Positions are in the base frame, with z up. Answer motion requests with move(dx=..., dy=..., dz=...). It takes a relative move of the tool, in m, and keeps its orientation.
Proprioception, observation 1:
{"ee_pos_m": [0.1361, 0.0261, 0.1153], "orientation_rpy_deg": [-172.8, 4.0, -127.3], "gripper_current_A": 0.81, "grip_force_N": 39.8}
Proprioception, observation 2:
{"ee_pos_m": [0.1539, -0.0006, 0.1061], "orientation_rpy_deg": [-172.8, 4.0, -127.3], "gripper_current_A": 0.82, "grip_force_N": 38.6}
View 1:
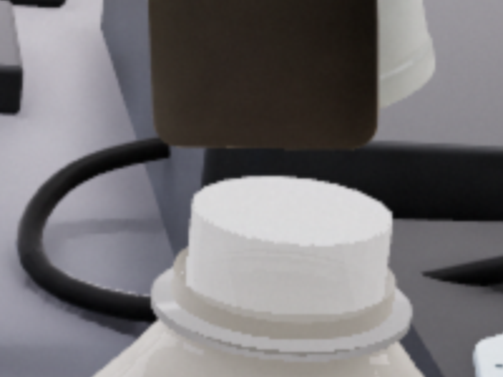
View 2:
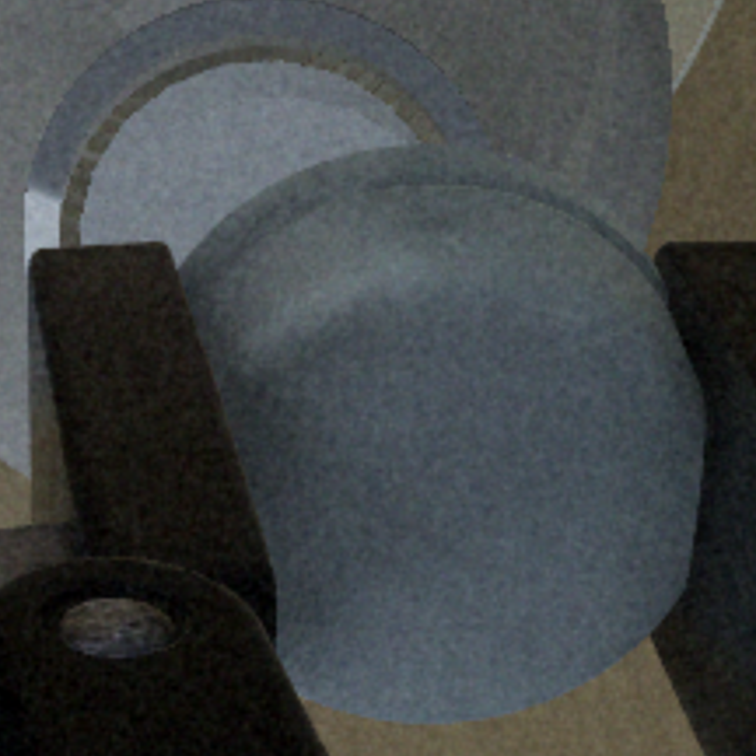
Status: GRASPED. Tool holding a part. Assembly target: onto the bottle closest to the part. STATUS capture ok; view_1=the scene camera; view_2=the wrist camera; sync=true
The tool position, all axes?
[0.1539, -0.0006, 0.1061]
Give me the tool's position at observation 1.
[0.1361, 0.0261, 0.1153]
